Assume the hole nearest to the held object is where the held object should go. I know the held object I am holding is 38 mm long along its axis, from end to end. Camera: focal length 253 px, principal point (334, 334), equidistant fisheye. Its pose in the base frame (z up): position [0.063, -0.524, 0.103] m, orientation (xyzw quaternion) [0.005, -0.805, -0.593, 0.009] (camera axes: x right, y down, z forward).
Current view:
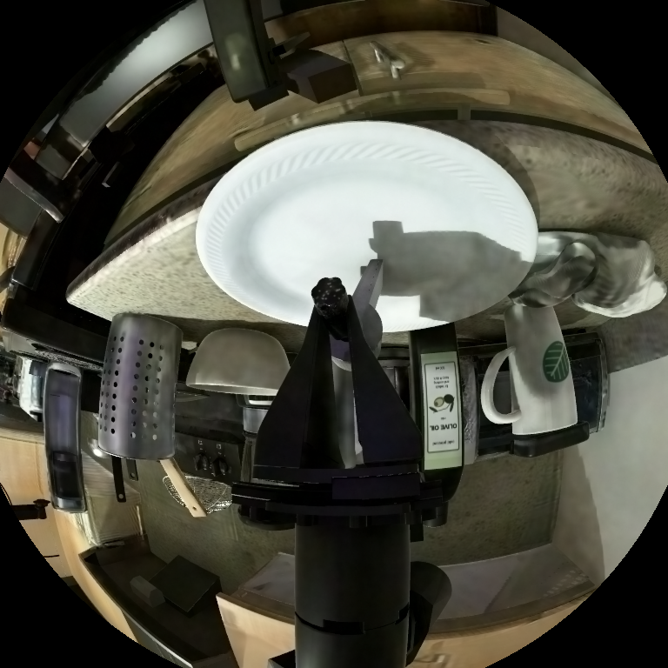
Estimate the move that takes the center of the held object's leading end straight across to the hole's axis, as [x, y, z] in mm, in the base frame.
[-3.6, -0.6, -2.8]
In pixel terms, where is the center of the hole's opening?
(349, 328)
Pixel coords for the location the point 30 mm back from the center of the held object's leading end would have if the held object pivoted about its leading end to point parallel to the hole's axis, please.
(332, 306)
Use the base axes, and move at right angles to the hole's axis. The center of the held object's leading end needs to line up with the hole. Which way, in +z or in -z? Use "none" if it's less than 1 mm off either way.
-z
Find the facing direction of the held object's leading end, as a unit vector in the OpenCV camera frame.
[0.18, 0.39, 0.90]
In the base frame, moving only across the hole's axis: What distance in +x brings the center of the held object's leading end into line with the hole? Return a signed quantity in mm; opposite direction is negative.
-4
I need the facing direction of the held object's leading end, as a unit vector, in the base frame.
[-0.19, 0.98, 0.10]
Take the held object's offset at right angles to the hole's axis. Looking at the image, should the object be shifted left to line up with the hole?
No
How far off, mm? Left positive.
4 mm
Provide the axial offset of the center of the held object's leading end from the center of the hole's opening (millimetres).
11 mm
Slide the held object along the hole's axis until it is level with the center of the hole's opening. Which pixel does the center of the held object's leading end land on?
(343, 333)
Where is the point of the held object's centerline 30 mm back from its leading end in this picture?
(331, 300)
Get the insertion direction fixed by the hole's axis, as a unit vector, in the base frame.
[-0.17, 0.99, 0.00]
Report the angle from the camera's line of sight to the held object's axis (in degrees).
26°
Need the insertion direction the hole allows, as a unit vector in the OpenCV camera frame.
[0.15, 0.29, 0.94]
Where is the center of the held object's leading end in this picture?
(341, 327)
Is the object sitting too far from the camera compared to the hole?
No
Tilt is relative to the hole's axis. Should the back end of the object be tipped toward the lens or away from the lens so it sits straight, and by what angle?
Toward the lens, 6°
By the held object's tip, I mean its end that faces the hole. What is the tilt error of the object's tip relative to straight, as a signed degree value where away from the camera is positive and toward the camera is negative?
-6°
